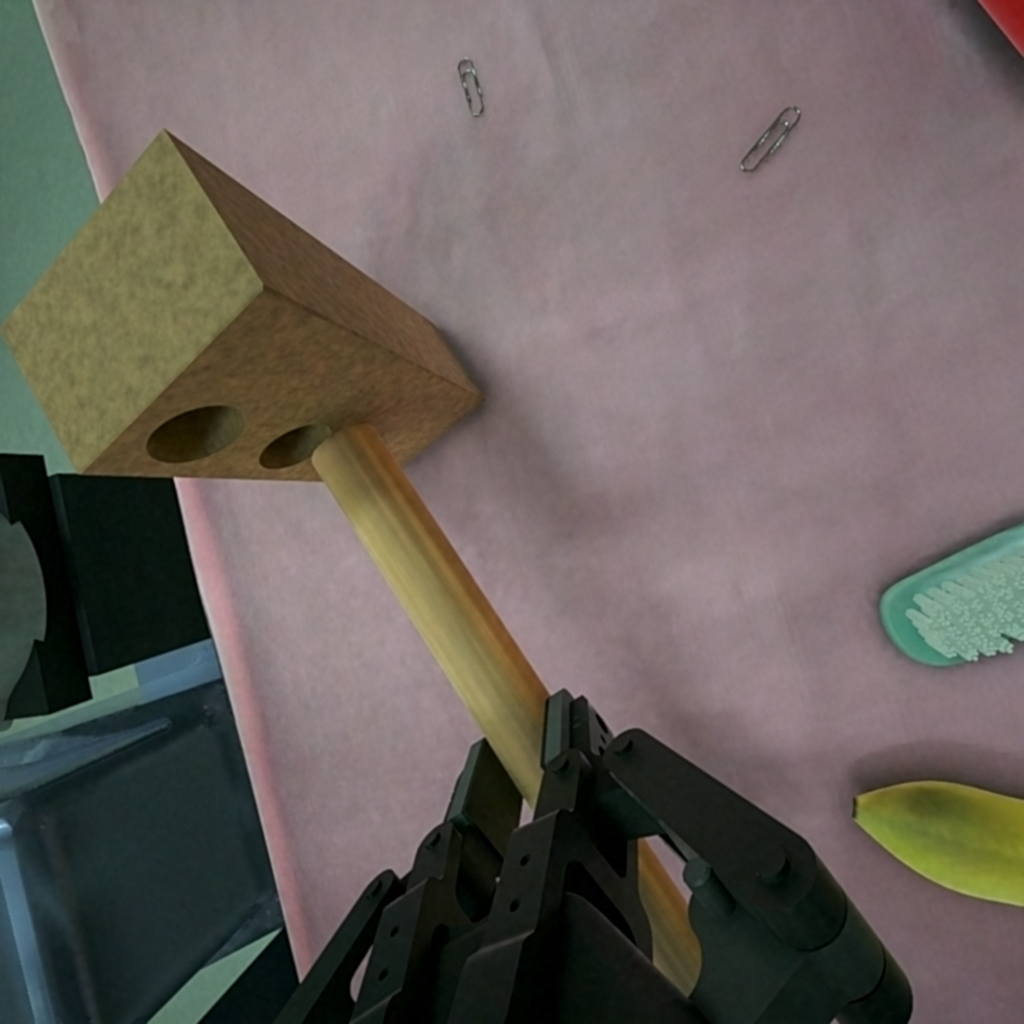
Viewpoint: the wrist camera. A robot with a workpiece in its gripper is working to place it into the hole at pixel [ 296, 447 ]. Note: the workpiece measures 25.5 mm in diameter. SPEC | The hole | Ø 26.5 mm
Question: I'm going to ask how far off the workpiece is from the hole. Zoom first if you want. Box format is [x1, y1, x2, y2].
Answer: [120, 260, 520, 660]
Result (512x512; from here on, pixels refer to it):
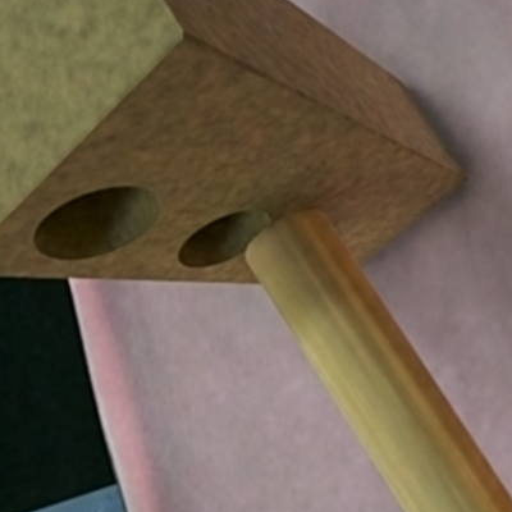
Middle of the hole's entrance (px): (225, 239)
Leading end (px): (285, 235)
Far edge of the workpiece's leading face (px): (293, 251)
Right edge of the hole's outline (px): (269, 216)
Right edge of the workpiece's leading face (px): (325, 214)
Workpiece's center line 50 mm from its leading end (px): (380, 382)
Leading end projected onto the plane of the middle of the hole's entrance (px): (273, 216)
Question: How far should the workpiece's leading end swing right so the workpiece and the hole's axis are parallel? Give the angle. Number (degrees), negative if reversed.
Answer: 1
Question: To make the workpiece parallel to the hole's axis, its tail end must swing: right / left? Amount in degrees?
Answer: Left, 1°
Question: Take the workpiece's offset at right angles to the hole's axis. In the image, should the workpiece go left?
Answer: Yes
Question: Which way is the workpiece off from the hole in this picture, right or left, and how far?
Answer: Right, 14.4 mm
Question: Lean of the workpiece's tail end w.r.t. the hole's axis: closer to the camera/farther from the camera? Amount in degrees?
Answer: 0°
